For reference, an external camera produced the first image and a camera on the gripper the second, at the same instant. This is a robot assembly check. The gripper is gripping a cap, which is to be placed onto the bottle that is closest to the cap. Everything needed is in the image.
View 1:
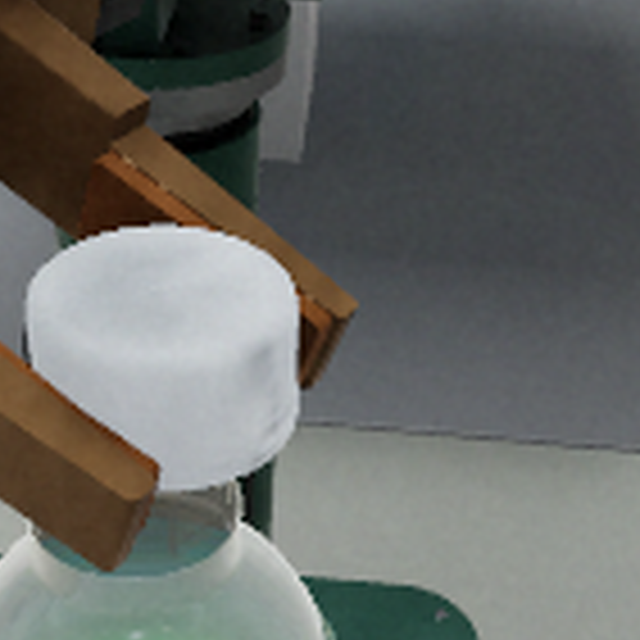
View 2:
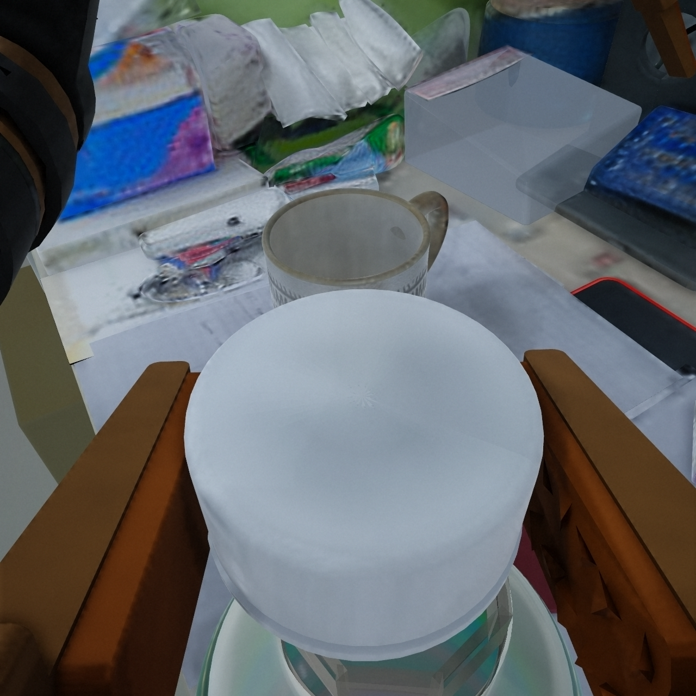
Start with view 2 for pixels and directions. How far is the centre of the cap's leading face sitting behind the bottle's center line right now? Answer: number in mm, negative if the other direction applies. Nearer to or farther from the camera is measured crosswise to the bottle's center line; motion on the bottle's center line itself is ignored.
+3.2

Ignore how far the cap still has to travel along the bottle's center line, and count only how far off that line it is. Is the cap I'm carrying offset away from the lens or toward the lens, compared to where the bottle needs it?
It's offset away from the lens.

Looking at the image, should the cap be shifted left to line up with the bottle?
No

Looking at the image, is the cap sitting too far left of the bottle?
Yes

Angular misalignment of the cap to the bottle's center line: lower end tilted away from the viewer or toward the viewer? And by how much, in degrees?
0°

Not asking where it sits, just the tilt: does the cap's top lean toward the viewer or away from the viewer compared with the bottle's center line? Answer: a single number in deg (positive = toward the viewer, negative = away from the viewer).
0

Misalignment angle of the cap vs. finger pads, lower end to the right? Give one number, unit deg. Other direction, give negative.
0

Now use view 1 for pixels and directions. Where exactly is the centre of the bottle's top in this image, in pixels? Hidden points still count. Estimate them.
(132, 450)

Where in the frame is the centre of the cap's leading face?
(167, 408)

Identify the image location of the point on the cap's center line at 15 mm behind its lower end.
(162, 297)

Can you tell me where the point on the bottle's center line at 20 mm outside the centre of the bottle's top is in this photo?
(123, 307)

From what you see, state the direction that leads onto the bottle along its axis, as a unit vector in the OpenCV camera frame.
[-0.05, 0.71, 0.70]

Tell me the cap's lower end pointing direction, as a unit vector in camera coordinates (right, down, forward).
[-0.04, 0.71, 0.70]

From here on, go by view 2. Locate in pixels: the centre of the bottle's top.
(391, 560)

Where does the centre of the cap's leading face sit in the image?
(362, 499)

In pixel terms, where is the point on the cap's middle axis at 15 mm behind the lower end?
(362, 404)

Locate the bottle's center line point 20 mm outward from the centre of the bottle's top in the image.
(397, 445)

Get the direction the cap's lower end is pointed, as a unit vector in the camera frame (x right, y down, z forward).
[0.02, 0.70, 0.71]

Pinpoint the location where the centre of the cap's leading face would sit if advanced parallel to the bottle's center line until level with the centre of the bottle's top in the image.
(363, 530)

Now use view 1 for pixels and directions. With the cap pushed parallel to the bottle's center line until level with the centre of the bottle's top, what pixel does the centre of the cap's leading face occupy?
(169, 449)
